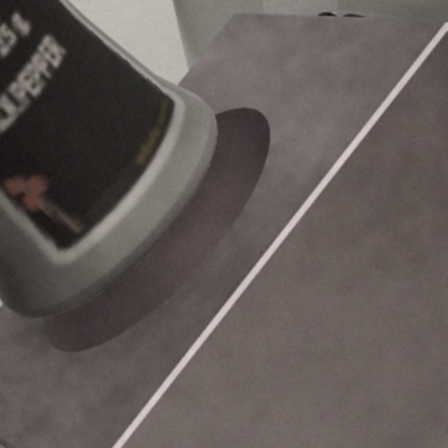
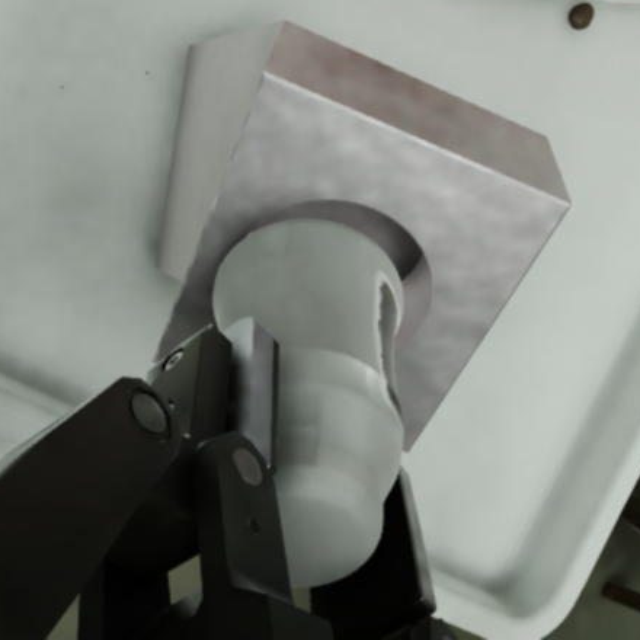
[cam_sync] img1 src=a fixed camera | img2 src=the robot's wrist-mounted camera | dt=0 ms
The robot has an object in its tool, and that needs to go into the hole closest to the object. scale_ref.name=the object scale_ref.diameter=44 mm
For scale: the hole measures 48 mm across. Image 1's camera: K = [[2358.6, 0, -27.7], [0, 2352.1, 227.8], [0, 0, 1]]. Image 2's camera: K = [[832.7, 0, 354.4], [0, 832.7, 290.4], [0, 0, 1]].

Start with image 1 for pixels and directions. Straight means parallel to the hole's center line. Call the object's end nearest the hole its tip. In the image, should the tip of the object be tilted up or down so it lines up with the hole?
up

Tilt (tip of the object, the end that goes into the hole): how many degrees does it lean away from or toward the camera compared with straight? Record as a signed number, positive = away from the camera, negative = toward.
3.2°

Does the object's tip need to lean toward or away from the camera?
It needs to lean toward the camera.

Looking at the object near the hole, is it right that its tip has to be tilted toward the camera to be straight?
Yes

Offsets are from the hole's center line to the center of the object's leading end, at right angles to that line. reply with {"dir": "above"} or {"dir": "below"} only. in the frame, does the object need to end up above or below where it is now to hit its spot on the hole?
{"dir": "above"}

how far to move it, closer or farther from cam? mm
closer, 4.5 mm

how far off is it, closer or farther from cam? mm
farther, 4.5 mm
